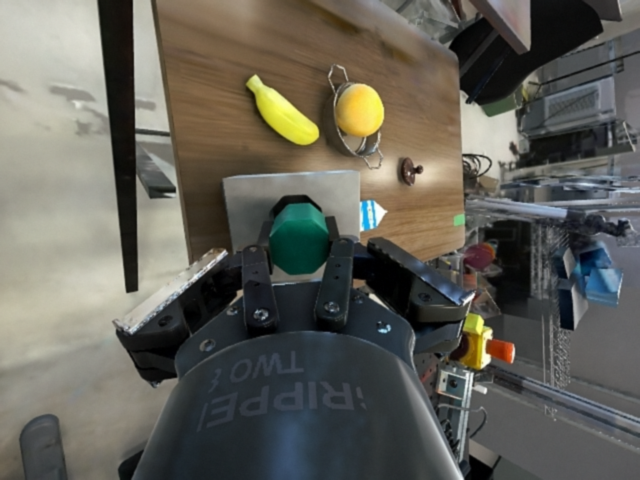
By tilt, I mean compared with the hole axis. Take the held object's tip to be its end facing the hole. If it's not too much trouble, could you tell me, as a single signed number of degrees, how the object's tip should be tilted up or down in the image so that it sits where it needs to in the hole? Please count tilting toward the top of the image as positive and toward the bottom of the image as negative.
-6°
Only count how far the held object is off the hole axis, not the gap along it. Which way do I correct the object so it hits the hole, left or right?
left
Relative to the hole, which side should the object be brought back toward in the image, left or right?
Left
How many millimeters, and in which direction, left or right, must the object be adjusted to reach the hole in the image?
3.2 mm, left
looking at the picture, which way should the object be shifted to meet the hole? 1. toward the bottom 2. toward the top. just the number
2
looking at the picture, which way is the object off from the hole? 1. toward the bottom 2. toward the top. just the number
1
